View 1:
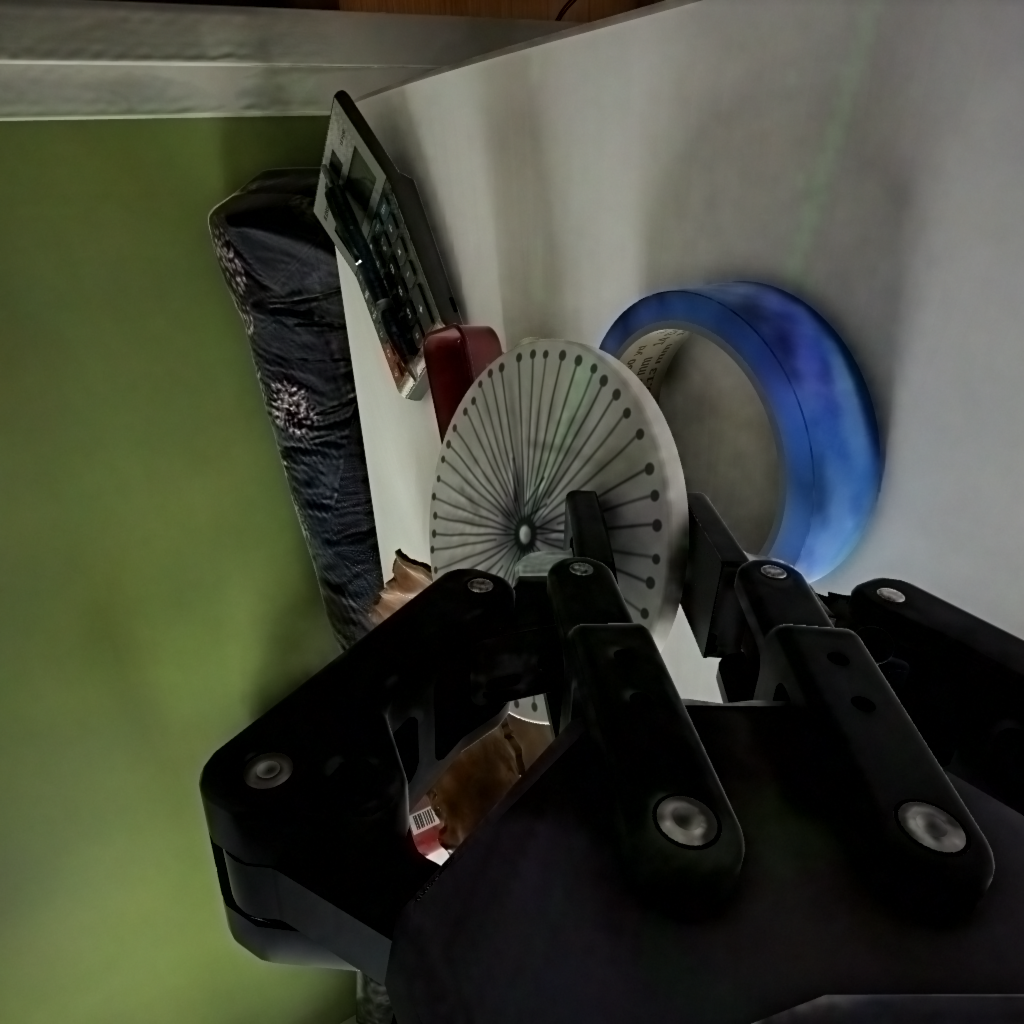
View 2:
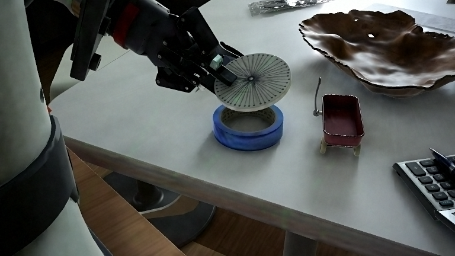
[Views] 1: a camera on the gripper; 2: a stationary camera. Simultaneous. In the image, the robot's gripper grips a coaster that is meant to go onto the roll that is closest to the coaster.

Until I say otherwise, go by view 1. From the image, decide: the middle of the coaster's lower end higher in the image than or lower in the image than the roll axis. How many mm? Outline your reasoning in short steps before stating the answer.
Leading end at [544, 530], roll at [676, 458]
Gap along the axis ≈ 45.2 mm
Pushed straight on, it lands at [670, 491]
Its miss has a component of 30.1 px down in the image
Scale that way ≈ 3.31 px/mm
Offset = 30.1 / 3.31 = 9.1 mm
So: Lower, 9.1 mm
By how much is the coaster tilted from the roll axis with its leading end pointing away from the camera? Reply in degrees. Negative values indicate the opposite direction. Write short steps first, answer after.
Leading end at [544, 530]
10 mm back along its center line: [515, 529]
If it were straight, that would be at [513, 539]
The difference has a component of 3.4 px toward the camera
At about 1.51 px/mm, that's 3.4 / 1.51 = 2.3 mm
Its back end leans asin(2.3 / 10) = 13° that way, so its leading end points away from the camera
So: 13
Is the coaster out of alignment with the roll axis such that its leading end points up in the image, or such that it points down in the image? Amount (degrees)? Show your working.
Leading end at [544, 530]
10 mm back along its center line: [515, 529]
If it were straight, that would be at [513, 539]
The difference has a component of 8.7 px up in the image
At about 3.67 px/mm, that's 8.7 / 3.67 = 2.4 mm
Its back end leans asin(2.4 / 10) = 14° that way, so its leading end points down in the image
So: Down, 14 deg
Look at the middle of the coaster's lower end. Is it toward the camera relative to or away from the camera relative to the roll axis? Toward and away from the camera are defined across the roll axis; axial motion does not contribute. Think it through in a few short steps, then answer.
View 1: leading end at [544, 530], roll at [676, 458]
View 2: leading end at [253, 83], roll at [248, 116]
Let g be the gap along the axis, d the offset away from view 1's camera, and s the offset downward in view 1
s ≈ 9.1 mm
In view 1 it looks 39.9 mm out along the axis: 0.78 g + 0.63 d - 0.02 s = 39.9
In view 2 it looks 6.5 mm across the axis (right is positive): 0.99 d - 0.12 s = 6.5
Solving: g = 45.2 mm, d = 7.7 mm
So: Away
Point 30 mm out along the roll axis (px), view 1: [593, 481]
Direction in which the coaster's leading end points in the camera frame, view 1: [0.80, 0.02, 0.60]
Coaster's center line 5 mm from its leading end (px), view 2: [252, 80]
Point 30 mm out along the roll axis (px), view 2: [248, 97]
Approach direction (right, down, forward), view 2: [0.02, 0.83, 0.56]
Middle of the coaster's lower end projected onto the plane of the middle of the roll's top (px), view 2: [252, 112]
